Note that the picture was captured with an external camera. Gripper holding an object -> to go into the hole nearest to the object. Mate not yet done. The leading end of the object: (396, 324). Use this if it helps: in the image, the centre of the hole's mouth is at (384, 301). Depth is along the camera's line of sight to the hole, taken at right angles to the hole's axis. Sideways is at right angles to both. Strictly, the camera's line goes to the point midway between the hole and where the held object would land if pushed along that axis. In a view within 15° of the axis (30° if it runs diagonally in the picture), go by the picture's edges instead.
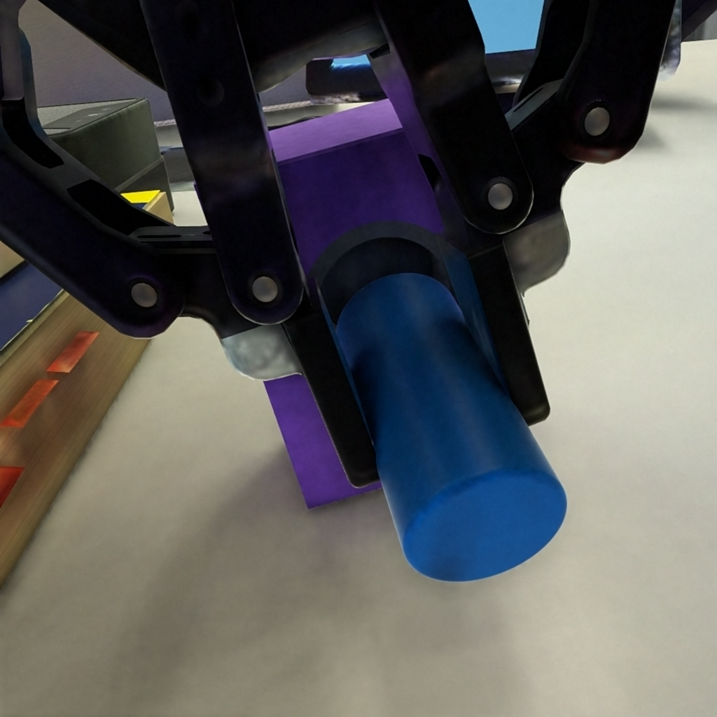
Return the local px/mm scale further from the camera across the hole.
3.8
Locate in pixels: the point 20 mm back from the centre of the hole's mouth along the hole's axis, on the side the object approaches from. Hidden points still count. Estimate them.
(403, 339)
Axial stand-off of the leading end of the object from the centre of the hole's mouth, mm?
3.6 mm
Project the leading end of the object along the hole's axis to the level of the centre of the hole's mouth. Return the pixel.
(393, 318)
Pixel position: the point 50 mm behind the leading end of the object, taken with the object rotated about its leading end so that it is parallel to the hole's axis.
(457, 447)
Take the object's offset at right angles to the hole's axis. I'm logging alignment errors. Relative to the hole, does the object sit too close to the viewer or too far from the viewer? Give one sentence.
It sits too far from the viewer.
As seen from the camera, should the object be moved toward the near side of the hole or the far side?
near
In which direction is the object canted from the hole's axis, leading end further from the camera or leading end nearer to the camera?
nearer
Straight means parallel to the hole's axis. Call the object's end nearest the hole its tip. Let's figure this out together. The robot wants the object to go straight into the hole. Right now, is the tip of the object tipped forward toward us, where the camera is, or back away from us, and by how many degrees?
Forward toward us, 11 degrees.
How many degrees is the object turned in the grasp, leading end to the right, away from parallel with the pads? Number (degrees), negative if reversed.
0
